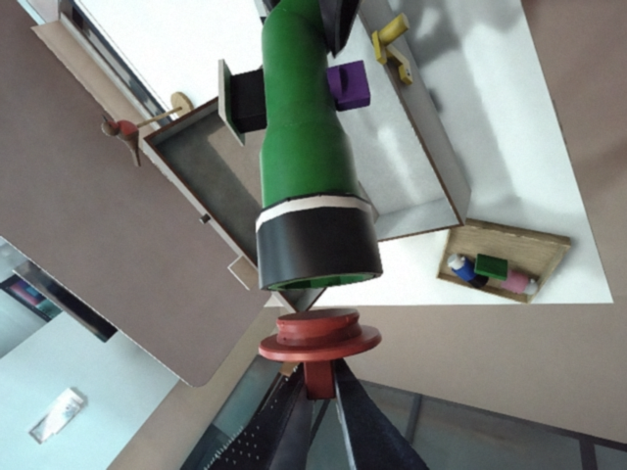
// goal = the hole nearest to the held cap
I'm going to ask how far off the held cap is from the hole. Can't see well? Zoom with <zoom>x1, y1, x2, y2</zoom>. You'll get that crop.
<zoom>210, 230, 410, 430</zoom>
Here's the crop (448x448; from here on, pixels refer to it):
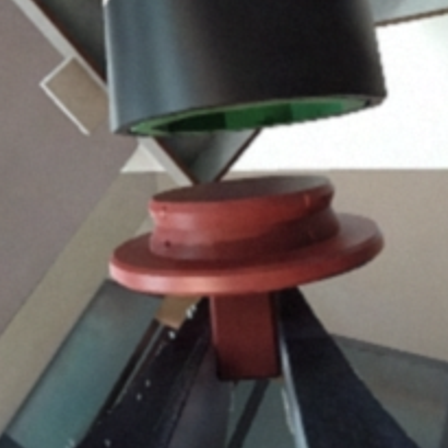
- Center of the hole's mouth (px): (249, 119)
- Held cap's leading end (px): (240, 187)
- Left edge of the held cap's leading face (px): (146, 197)
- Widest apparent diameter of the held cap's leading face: 187 px
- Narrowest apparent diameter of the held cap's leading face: 22 px
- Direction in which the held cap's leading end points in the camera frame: [-0.10, -0.98, 0.17]
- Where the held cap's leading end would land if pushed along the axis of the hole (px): (233, 121)
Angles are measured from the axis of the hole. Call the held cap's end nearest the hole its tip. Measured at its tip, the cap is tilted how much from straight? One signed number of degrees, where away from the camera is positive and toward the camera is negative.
-6.0°
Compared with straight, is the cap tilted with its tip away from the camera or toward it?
It's tilted with its tip toward the camera.
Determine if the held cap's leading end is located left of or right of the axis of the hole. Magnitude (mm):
4 mm left
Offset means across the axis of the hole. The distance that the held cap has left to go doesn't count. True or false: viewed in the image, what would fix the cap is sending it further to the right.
True
